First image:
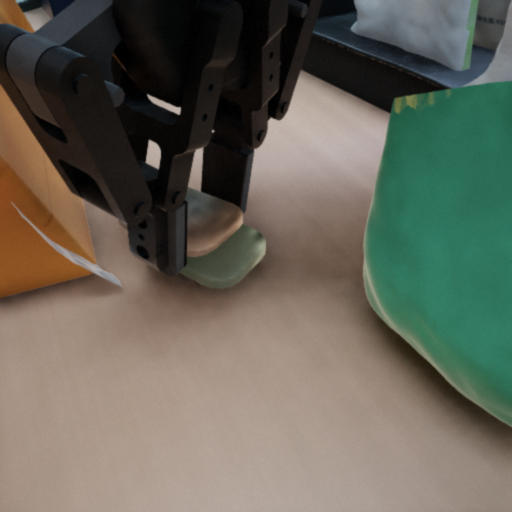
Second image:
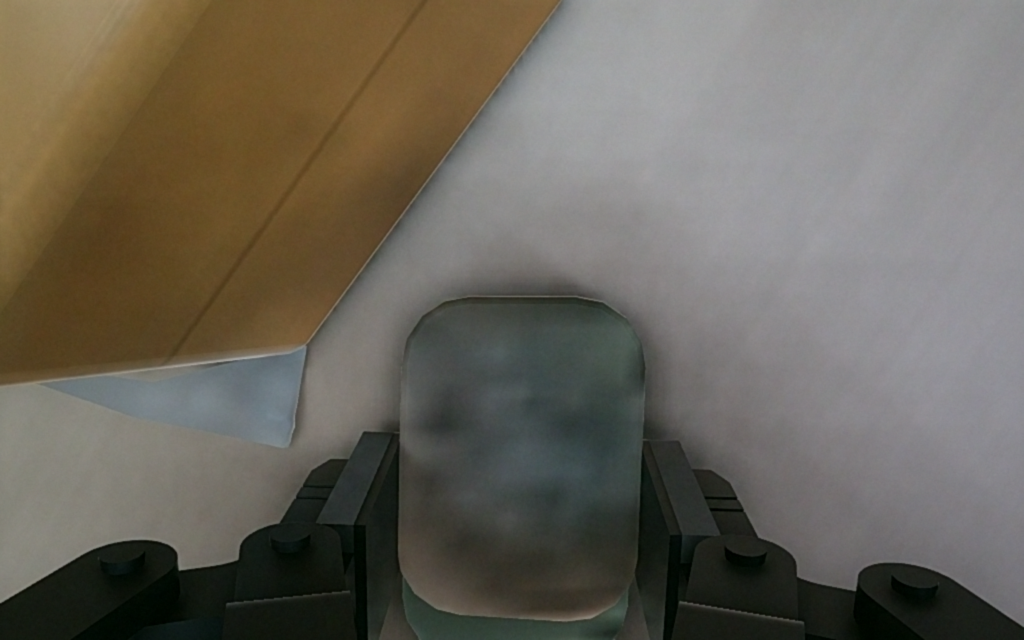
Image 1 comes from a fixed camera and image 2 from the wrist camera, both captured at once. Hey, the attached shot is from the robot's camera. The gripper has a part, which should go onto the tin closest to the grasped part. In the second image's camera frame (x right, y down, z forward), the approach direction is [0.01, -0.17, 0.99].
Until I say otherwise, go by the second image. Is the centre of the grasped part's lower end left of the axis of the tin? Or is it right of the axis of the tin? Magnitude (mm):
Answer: Right, 0.3 mm
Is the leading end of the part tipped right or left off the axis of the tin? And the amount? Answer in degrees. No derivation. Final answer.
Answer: Right, 1 degree
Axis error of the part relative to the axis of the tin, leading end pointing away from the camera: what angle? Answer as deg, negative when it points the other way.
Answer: 3
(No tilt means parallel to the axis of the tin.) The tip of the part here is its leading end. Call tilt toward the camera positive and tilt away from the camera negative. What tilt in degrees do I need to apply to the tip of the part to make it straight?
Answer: +3°
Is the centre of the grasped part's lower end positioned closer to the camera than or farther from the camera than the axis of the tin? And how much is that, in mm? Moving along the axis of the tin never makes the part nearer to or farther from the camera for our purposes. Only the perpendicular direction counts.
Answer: Closer, 12.8 mm
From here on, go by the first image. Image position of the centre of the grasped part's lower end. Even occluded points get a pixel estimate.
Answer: (180, 219)
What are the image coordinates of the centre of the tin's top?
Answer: (202, 237)
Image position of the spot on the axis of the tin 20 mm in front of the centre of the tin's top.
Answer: (201, 201)
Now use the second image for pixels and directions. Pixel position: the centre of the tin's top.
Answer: (516, 520)
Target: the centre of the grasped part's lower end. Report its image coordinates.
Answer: (519, 456)
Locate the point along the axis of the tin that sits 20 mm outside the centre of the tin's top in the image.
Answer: (515, 571)
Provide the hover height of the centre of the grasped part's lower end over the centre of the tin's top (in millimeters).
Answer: 4.1 mm
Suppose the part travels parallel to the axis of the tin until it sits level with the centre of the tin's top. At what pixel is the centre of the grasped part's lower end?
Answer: (519, 448)
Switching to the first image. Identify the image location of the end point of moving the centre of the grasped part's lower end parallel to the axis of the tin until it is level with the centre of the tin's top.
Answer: (180, 226)
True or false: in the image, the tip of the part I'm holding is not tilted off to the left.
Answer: True
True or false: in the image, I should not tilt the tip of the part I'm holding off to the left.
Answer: False
